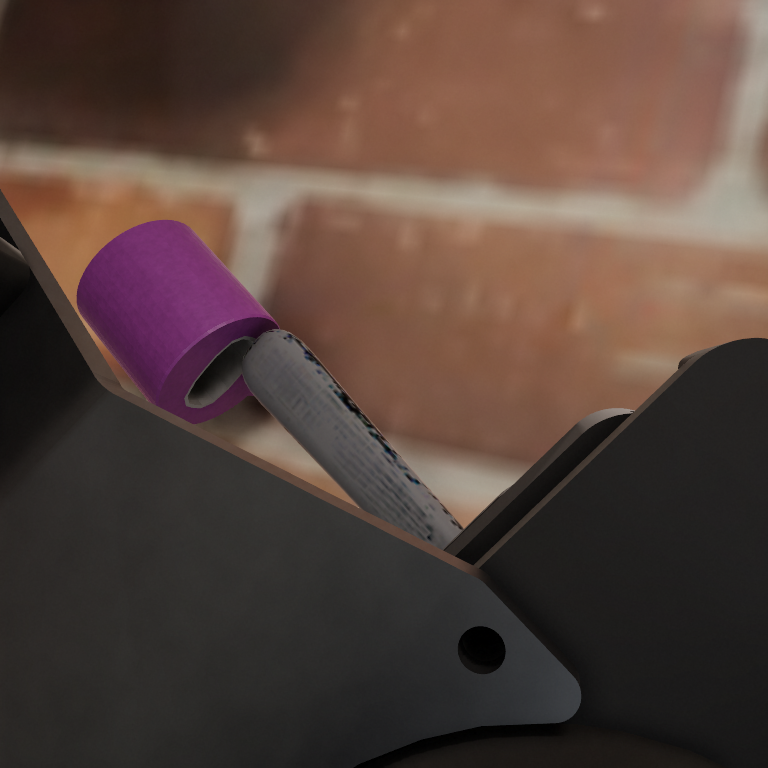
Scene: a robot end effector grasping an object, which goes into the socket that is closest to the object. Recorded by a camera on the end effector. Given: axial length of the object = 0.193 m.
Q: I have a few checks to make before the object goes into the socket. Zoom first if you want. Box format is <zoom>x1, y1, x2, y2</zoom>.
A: <zoom>80, 190, 460, 570</zoom>
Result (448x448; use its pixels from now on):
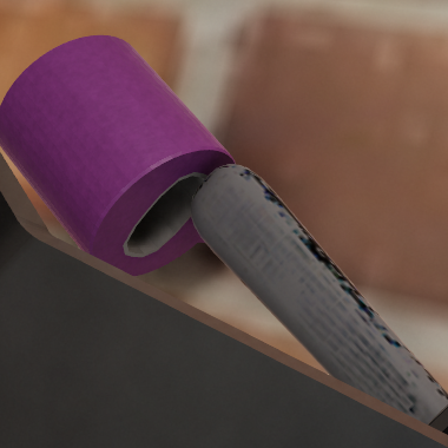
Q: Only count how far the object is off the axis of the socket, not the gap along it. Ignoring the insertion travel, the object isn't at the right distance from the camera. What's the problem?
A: It's too close to the camera.
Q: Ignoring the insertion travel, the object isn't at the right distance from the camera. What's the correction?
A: Move it farther from the camera.
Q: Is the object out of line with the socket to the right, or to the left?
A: right
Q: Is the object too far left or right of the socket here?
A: right
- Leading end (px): (209, 182)
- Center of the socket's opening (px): (167, 215)
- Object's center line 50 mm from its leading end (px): (388, 383)
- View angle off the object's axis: 60°
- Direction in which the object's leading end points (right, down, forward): [-0.64, -0.67, 0.39]
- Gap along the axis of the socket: 1.8 mm
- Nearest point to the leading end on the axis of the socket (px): (173, 222)
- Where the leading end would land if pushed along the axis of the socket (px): (203, 176)
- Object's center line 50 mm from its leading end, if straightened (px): (387, 385)
